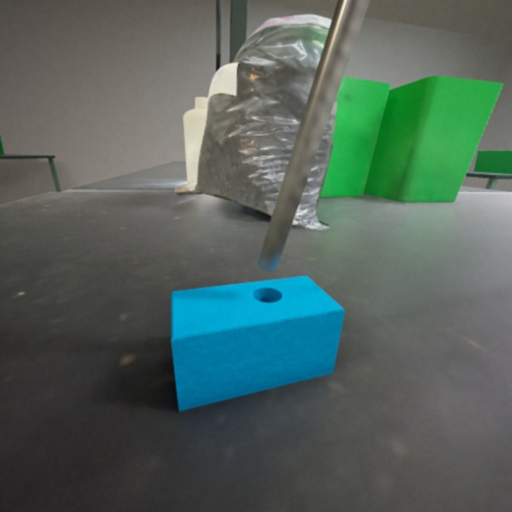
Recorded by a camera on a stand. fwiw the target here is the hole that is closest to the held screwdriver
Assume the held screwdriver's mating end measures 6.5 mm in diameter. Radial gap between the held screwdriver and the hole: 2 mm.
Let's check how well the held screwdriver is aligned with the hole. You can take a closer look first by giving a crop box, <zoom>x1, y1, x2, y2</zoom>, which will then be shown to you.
<zoom>200, 170, 350, 320</zoom>
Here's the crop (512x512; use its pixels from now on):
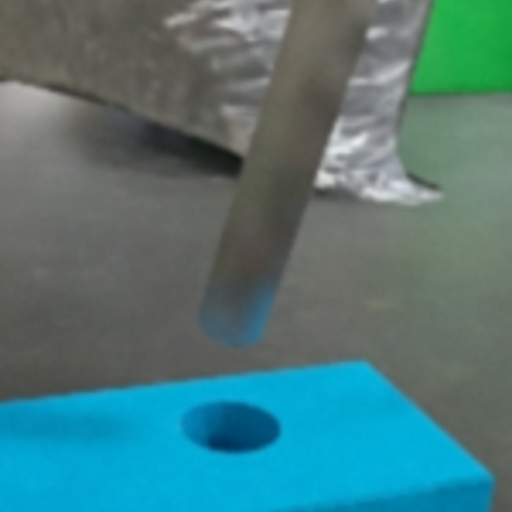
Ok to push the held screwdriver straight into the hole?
No. Swing the held screwdriver's upper end 13.4° to the left and 4.0° away from the viewer, pivoting on its bottom. Shift the held screwdriver 2.3 mm away from the viewer. Then push it straight in.
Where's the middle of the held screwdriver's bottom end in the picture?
[227, 331]
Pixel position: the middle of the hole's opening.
[230, 425]
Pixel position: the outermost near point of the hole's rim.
[228, 453]
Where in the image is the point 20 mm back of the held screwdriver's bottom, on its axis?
[290, 137]
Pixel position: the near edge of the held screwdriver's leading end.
[225, 347]
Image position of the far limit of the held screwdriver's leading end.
[228, 316]
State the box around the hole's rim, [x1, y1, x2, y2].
[178, 400, 280, 453]
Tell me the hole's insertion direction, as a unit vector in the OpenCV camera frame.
[-0.03, 0.93, 0.37]
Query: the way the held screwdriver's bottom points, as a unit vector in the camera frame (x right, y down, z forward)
[-0.26, 0.86, 0.43]
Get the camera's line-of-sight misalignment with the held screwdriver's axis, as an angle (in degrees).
62.8°
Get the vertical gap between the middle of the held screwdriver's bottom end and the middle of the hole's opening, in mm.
11.7 mm
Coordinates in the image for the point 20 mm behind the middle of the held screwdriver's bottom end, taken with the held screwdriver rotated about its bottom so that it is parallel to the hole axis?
[238, 125]
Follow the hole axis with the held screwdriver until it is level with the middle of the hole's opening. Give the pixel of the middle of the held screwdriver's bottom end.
[221, 436]
